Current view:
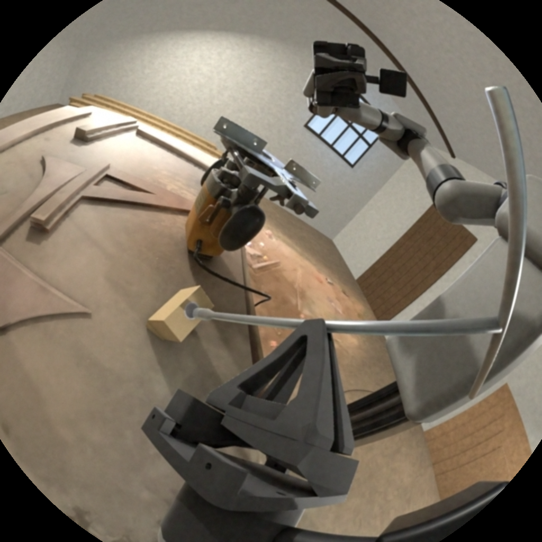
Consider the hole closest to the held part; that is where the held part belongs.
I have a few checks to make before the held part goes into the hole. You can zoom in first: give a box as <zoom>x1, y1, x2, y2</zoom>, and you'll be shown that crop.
<zoom>150, 260, 250, 360</zoom>
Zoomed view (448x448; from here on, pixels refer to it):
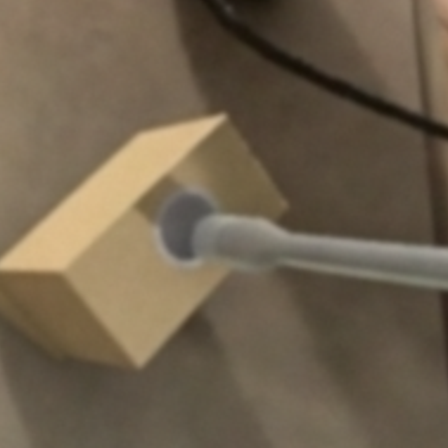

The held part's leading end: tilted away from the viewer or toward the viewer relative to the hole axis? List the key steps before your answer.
If it were straight, the held part would be seen about 32° from end-on
It's seen about 24° from end-on
Its tail end leans 32 - 24 = 8° toward the viewer, so its leading end points away from the viewer
So: Away

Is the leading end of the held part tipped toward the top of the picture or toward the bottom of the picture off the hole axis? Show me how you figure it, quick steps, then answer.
Leading end at [212, 238]
50 mm back along its center line: [291, 245]
If it were straight, that would be at [315, 233]
The difference has a component of 10.6 px toward the bottom of the picture
At about 3.9 px/mm, that's 10.6 / 3.9 = 2.7 mm
Its tail end leans asin(2.7 / 50) = 3° that way, so its leading end points toward the top of the picture
So: Up

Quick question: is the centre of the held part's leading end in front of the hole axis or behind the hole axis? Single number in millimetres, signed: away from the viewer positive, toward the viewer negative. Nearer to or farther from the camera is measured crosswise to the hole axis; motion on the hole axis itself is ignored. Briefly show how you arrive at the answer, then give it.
Leading end at [212, 238], hole at [189, 226]
Gap along the axis ≈ 2.3 mm
Pushed straight in, it lands at [208, 239]
Its miss has a component of 18.2 px away from the viewer
Scale that way ≈ 2.82 px/mm
Offset = 18.2 / 2.82 = 6.5 mm
So: 6.5

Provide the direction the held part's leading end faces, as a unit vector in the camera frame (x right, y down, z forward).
[-0.68, 0.13, 0.72]
